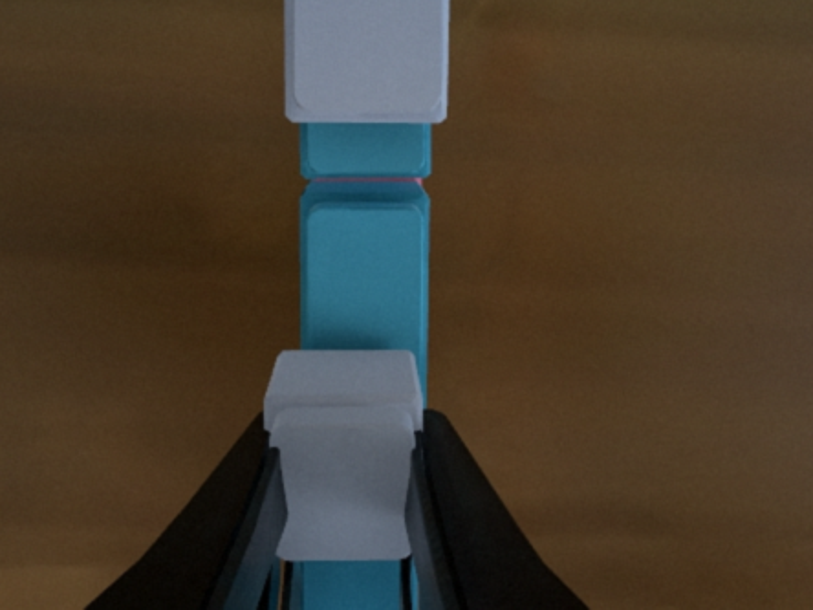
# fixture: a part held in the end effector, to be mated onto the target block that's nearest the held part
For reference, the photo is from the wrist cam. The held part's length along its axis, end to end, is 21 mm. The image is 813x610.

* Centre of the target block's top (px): (364, 331)
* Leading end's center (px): (346, 414)
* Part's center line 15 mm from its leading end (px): (343, 468)
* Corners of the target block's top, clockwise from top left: (304, 206), (425, 207), (421, 450), (306, 450)
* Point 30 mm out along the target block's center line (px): (367, 427)
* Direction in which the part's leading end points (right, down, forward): [0.00, -0.12, 0.99]
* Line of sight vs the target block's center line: 20°
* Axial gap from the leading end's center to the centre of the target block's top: 2 mm
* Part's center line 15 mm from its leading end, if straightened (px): (344, 468)
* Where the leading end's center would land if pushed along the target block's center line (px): (346, 408)

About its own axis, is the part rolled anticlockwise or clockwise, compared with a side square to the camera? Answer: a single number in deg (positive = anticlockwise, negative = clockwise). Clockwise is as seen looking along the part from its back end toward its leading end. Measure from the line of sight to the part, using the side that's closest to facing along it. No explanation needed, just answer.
3

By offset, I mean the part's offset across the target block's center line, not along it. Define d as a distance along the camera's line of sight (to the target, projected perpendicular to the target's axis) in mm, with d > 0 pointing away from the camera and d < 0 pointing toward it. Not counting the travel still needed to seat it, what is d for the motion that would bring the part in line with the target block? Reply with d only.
-12

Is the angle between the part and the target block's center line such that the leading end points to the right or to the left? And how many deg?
1° right

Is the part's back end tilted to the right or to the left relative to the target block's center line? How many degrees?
1° left

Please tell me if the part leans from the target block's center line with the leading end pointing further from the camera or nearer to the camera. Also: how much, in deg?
0°

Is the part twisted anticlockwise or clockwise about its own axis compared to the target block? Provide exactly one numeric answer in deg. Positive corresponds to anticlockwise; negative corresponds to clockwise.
1
